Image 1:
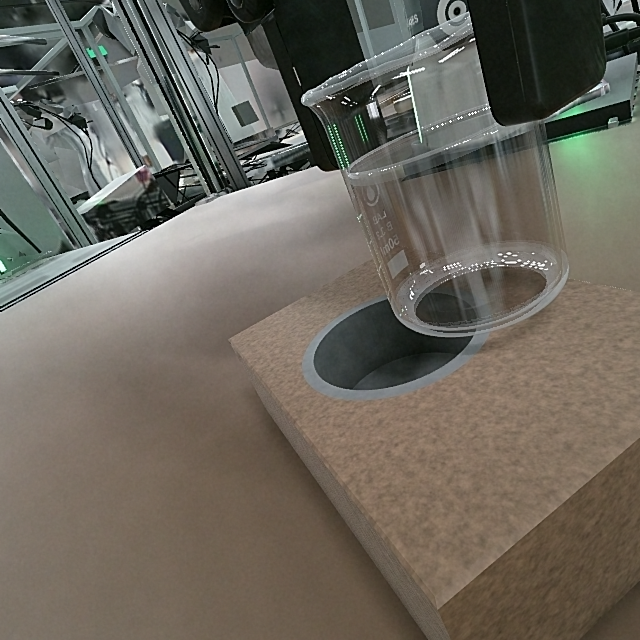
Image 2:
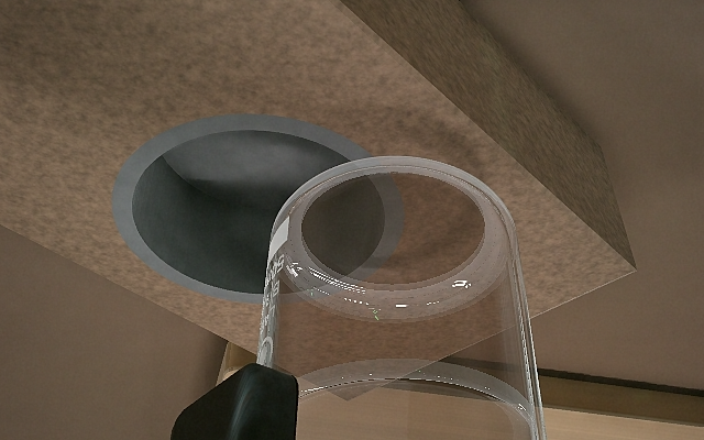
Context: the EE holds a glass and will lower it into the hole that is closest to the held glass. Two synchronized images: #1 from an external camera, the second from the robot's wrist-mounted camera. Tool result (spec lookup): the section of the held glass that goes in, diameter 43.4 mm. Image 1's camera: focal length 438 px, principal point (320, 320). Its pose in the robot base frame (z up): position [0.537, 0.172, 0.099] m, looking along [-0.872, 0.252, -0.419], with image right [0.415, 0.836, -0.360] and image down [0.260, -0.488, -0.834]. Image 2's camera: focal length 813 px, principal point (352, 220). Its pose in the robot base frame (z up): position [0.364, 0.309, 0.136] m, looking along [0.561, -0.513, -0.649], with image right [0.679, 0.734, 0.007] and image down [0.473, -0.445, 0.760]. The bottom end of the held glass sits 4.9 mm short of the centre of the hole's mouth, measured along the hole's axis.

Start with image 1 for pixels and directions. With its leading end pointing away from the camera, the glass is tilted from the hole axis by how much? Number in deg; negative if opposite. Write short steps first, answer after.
If it were straight, the glass would be seen about 62° from end-on
It's seen about 62° from end-on
Its back end leans 62 - 62 = 0°
So: 0

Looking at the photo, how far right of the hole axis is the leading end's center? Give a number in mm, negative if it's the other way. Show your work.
Leading end at (477, 297), hole at (390, 335)
Gap along the axis ≈ 4.9 mm
Pushed straight in, it lands at (481, 313)
Its miss has a component of 93.3 px right
Scale that way ≈ 3.75 px/mm
Offset = 93.3 / 3.75 = 24.9 mm
So: 24.9

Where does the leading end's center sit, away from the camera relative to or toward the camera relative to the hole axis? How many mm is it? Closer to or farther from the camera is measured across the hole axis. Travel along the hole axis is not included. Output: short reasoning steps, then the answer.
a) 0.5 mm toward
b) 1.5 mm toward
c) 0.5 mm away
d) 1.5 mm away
Image 1: leading end at (477, 297), hole at (390, 335)
Image 2: leading end at (392, 229), hole at (259, 221)
Let g be the gap along the axis, d the offset away from image 1's camera, and s the offset to the right in image 1
s ≈ 24.9 mm
In image 1 it looks 2.0 mm out along the axis: 0.87 g + 0.5 d - 0.06 s = 2.0
In image 2 it looks -0.6 mm out along the axis: 0.76 g - 0.61 d - 0.21 s = -0.6
Solving: g = 4.9 mm, d = -1.5 mm
So: b

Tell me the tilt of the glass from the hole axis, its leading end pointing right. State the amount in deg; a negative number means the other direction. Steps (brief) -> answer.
Leading end at (477, 297)
50 mm back along its center line: (422, 99)
If it were straight, that would be at (428, 97)
The difference has a component of 6.7 px left
At about 4.96 px/mm, that's 6.7 / 4.96 = 1.4 mm
Its back end leans asin(1.4 / 50) = 2° that way, so its leading end points right
So: 2
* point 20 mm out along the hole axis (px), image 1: (368, 273)
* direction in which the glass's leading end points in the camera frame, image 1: [0.38, 0.83, 0.40]
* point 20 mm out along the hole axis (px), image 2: (252, 310)
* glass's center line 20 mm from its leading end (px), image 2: (394, 322)
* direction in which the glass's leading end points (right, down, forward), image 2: [0.02, -0.75, 0.66]
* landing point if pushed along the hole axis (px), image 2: (391, 209)
